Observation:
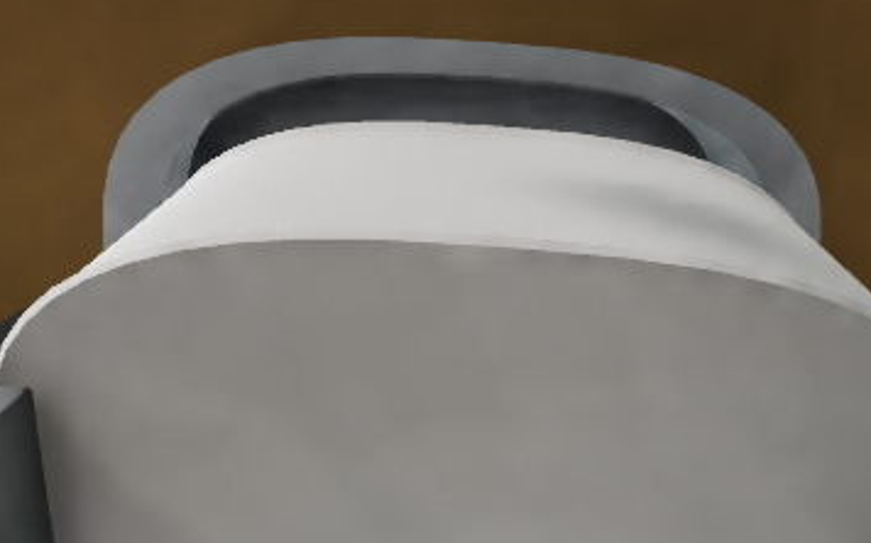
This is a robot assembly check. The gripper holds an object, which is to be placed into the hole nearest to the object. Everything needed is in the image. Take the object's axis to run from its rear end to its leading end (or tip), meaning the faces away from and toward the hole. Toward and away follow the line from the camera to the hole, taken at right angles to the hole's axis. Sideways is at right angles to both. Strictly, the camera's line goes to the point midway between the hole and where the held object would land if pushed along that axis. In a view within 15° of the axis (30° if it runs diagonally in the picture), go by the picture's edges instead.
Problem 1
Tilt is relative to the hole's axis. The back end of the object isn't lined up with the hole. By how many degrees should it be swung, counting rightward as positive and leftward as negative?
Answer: +7°
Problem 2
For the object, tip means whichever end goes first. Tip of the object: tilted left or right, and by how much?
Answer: Right by 7°
